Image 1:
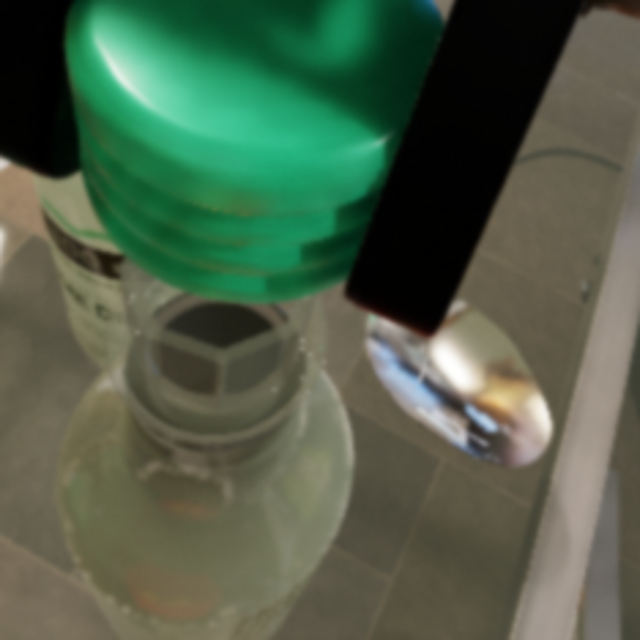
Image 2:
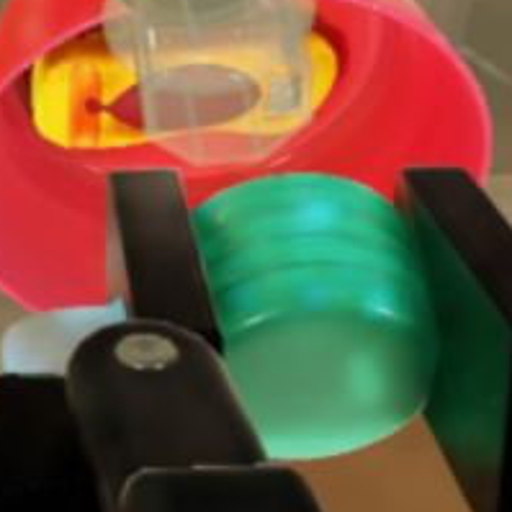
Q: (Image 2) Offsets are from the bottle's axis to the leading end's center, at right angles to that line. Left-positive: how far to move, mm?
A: 2.2 mm
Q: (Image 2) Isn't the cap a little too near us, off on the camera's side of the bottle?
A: No
